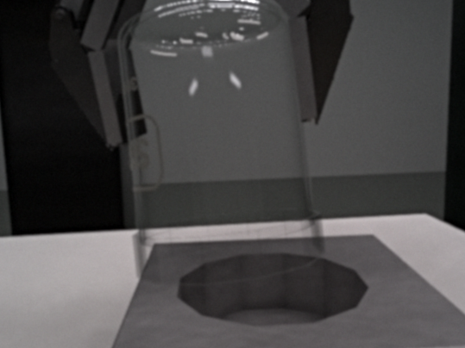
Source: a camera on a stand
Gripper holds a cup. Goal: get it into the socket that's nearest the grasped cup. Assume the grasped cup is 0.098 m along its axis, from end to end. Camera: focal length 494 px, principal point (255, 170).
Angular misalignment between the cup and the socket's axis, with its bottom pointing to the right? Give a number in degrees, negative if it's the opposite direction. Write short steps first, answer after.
Bottom at (231, 261)
50 mm back along its center line: (218, 140)
If it were straight, that would be at (228, 140)
The difference has a component of 10.8 px to the left
At about 2.48 px/mm, that's 10.8 / 2.48 = 4.4 mm
Its upper end leans asin(4.4 / 50) = 5° that way, so its bottom points to the right
Final answer: 5

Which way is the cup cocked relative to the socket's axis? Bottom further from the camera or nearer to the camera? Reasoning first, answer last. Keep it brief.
If it were straight, the cup would be seen about 71° from end-on
It's seen about 79° from end-on
Its upper end leans 79 - 71 = 8° further from the camera, so its bottom points nearer to the camera
Final answer: nearer

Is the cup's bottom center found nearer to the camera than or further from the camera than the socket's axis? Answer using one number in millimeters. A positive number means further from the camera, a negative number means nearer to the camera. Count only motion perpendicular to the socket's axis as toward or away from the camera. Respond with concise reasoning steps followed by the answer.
Bottom at (231, 261), socket at (271, 282)
Gap along the axis ≈ 8.4 mm
Pushed straight in, it lands at (232, 280)
Its miss has a component of 2.9 px further from the camera
Scale that way ≈ 0.91 px/mm
Offset = 2.9 / 0.91 = 3.2 mm
Final answer: 3.2

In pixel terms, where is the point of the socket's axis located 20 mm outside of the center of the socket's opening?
(270, 235)
